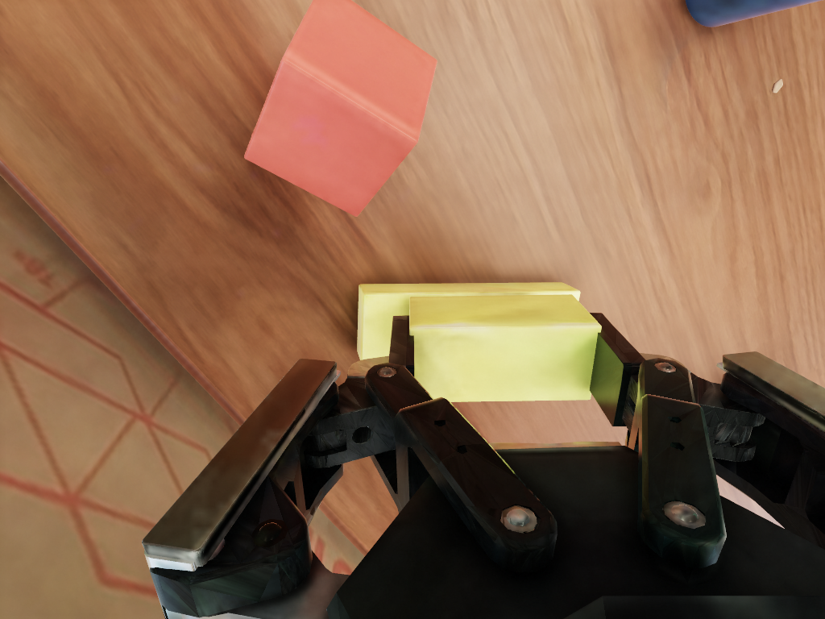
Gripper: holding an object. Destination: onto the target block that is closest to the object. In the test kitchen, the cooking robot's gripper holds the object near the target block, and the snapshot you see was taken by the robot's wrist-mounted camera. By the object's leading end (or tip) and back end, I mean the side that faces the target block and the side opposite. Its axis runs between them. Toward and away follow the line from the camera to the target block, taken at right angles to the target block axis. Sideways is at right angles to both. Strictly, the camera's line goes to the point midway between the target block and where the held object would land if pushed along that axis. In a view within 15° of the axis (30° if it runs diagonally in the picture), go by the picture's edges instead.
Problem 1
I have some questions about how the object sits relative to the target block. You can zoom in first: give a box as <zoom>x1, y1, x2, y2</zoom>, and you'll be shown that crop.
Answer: <zoom>280, 120, 730, 570</zoom>
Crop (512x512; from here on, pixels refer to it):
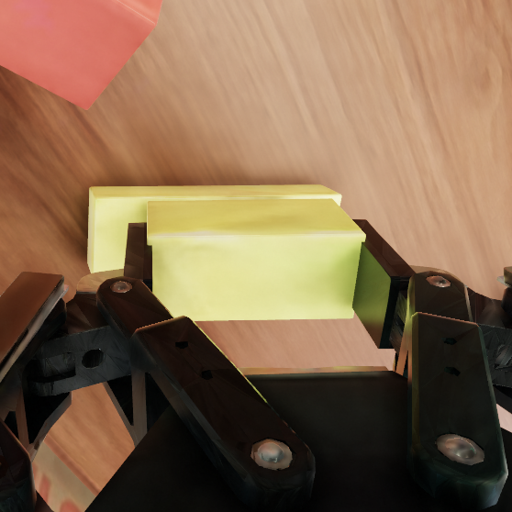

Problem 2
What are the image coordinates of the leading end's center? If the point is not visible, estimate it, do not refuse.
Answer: (237, 237)

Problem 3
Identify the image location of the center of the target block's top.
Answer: (222, 236)

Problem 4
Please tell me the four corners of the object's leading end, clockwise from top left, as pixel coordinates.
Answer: (146, 200), (333, 197), (323, 272), (148, 275)

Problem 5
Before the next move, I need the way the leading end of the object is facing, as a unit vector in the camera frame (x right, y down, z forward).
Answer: [0.00, -0.39, 0.92]

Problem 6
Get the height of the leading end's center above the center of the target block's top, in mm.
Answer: 8.6 mm

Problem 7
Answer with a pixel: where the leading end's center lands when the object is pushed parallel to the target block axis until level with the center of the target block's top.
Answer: (228, 228)

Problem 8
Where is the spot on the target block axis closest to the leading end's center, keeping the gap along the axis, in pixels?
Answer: (231, 245)

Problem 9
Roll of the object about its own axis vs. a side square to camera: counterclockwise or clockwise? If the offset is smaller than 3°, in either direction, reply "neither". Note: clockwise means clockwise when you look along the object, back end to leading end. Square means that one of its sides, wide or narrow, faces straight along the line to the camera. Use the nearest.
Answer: clockwise

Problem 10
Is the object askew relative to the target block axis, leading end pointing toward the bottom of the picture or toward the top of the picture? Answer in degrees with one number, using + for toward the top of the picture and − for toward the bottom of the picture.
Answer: 12

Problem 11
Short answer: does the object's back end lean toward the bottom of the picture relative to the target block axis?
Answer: yes

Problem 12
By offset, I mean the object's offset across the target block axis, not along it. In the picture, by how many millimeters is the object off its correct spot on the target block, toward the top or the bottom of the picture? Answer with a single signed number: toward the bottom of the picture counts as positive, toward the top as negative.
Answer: -3.5 mm

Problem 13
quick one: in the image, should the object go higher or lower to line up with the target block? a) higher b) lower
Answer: b

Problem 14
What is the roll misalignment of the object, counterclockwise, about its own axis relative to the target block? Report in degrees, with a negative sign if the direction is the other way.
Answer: 5

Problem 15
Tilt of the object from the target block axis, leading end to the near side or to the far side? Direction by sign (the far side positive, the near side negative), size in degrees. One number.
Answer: 8

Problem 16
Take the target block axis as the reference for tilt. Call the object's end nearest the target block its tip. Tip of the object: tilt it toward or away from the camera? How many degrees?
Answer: Toward, 8°
